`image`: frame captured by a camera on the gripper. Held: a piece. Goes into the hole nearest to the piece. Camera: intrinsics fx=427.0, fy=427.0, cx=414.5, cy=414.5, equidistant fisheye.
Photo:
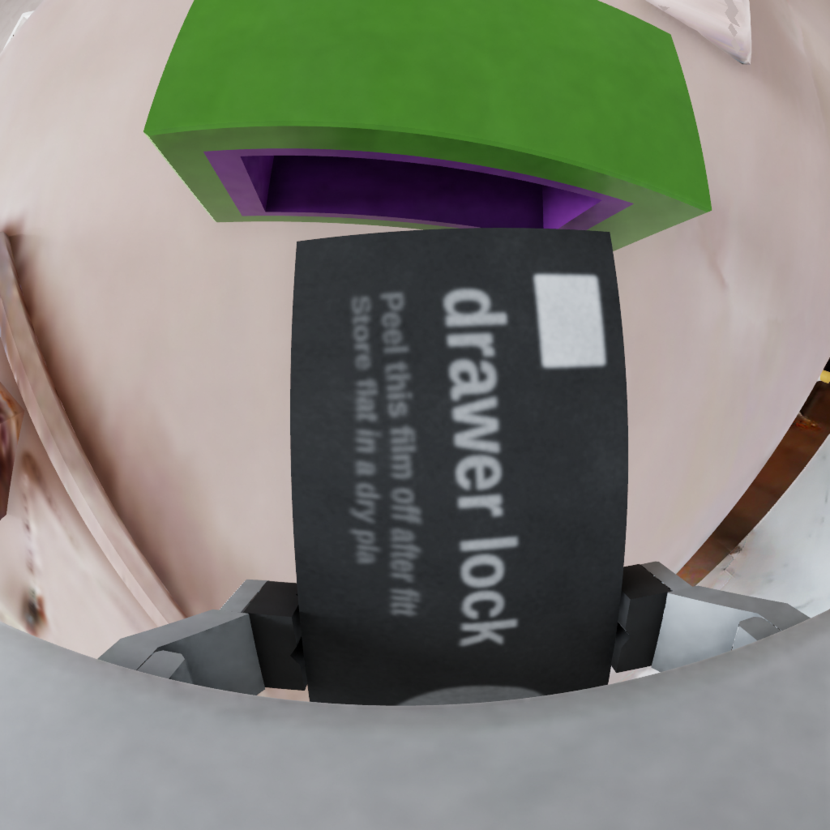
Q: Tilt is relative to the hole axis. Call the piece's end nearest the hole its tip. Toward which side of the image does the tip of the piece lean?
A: Left

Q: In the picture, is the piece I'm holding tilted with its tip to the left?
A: Yes

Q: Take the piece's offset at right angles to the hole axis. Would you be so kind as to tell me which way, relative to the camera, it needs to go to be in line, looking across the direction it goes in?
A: Toward the camera

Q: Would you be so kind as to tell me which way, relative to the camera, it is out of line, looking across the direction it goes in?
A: Away from the camera

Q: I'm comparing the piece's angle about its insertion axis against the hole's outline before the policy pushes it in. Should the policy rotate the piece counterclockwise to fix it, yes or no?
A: No.

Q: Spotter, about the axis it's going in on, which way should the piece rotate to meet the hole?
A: Clockwise

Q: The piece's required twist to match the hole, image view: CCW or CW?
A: CW

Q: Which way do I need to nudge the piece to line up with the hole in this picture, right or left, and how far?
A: Left, 6.4 mm

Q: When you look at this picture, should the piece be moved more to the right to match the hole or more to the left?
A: left
